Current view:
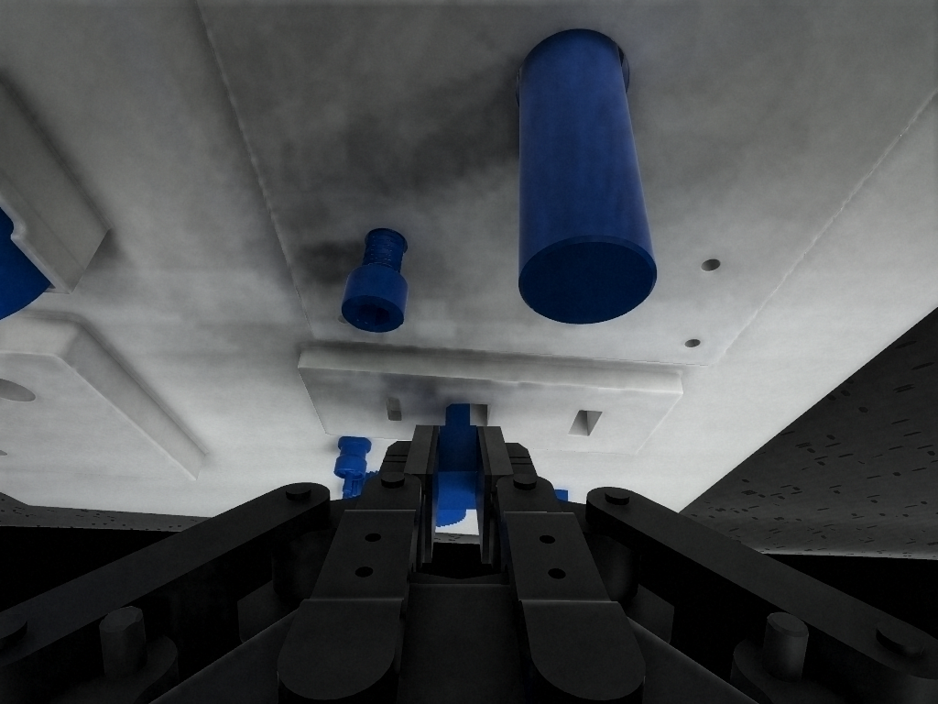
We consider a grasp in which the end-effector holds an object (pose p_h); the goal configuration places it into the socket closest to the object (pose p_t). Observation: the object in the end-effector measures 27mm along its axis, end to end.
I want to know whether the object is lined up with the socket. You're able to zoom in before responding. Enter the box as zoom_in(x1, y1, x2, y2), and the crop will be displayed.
zoom_in(380, 340, 570, 530)
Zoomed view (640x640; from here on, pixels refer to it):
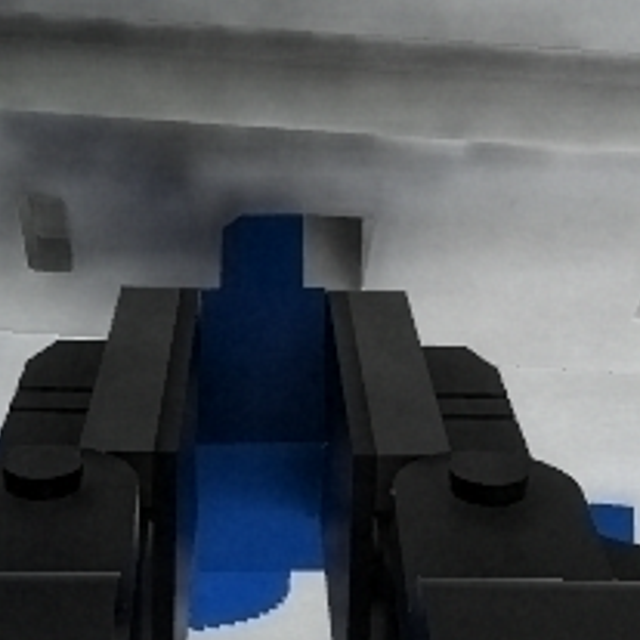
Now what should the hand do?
Tilt the object's rear end 3° to the left and 13° further from the camera, pivoting on its leading end. Move the object 5 mm to the right and 3 mm further from the camera. Then slide it straight in.
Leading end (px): (263, 269)
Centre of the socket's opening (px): (317, 259)
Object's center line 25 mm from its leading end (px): (262, 493)
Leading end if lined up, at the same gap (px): (316, 286)
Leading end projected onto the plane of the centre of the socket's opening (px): (265, 241)
